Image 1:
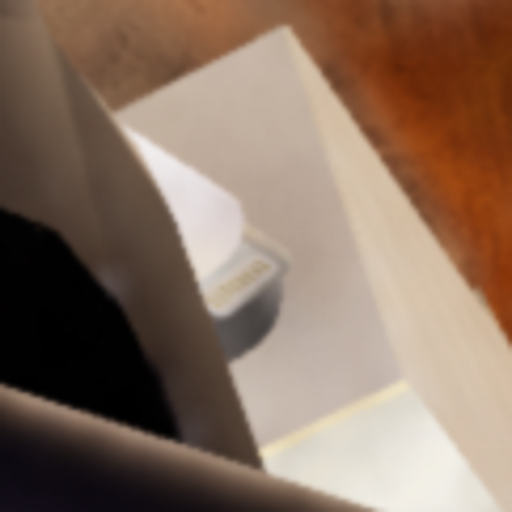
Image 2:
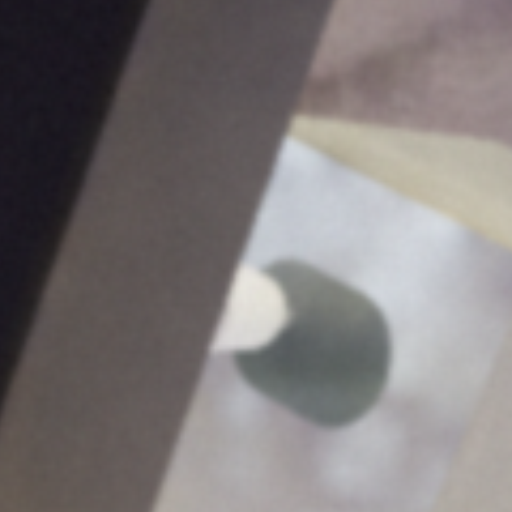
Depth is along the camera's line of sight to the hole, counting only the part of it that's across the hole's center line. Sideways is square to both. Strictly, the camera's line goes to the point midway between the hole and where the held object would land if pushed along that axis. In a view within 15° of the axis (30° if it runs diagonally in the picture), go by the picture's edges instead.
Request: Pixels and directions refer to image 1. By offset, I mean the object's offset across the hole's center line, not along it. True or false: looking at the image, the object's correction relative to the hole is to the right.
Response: False
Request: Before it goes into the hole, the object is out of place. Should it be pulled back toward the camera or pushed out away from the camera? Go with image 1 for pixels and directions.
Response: Pushed out
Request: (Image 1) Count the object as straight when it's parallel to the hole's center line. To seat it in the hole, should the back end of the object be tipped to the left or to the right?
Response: right
